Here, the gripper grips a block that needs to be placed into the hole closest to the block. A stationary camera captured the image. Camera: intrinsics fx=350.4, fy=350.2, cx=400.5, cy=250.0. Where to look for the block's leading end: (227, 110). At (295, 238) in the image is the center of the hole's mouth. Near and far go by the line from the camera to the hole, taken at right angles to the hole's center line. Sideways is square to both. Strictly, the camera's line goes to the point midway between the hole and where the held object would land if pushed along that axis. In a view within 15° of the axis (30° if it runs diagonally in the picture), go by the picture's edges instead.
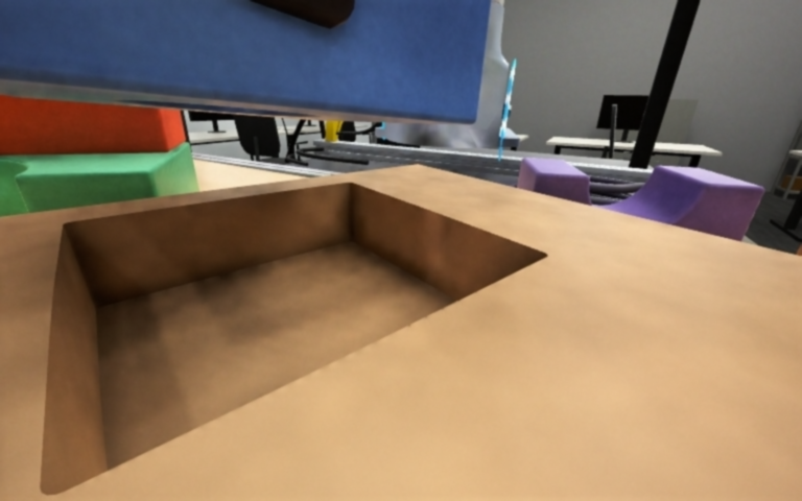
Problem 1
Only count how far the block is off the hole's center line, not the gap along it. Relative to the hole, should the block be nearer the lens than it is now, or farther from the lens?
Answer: Nearer
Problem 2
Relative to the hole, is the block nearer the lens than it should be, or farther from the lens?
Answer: Farther
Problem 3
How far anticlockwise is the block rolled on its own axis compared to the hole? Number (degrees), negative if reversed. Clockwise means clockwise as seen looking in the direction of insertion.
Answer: -2
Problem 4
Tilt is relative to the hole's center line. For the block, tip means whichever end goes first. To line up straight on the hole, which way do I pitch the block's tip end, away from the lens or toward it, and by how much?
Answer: Away from the lens, 5°
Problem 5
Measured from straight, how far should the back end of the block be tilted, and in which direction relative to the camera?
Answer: 5°, toward the camera
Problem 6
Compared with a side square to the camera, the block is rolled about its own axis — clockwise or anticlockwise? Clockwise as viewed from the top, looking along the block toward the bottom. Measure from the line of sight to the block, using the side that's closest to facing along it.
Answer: anticlockwise
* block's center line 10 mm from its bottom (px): (223, 57)
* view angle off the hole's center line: 68 degrees
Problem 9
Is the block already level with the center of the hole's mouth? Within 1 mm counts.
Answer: no
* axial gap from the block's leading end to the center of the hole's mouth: 25 mm
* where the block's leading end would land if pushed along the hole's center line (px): (245, 220)
